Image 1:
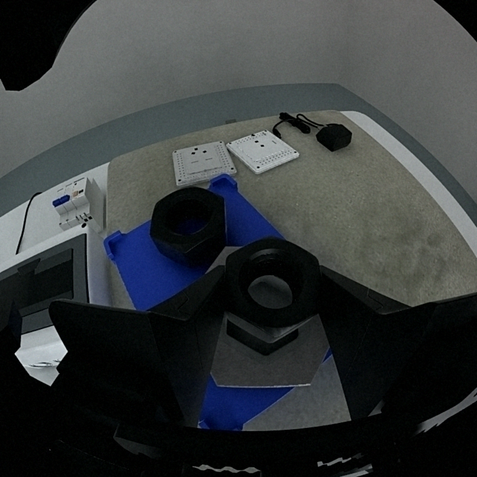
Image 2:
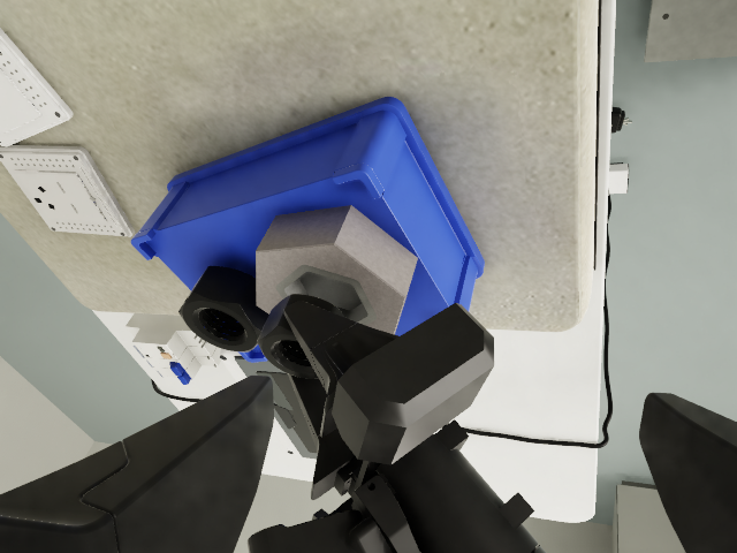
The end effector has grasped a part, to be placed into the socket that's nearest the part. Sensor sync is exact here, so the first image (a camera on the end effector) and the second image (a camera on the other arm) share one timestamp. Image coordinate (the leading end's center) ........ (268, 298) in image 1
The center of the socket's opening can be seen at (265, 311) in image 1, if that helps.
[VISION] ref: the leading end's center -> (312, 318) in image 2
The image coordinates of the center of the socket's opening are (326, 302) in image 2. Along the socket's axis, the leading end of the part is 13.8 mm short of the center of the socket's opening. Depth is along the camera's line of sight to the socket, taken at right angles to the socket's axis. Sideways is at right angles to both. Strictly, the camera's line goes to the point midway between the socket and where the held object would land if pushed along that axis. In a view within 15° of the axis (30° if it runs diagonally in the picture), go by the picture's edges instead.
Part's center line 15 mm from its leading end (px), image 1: (271, 289)
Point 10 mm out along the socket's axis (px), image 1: (266, 306)
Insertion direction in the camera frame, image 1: [0.02, 0.54, 0.84]
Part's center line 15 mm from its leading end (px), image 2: (304, 339)
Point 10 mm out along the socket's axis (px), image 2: (320, 315)
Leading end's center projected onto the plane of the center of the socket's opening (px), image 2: (320, 300)
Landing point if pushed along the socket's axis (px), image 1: (266, 306)
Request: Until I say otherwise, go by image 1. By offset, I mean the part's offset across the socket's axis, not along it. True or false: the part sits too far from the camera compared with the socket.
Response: True
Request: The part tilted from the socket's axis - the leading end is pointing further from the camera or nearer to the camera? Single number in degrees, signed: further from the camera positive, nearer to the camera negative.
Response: 1
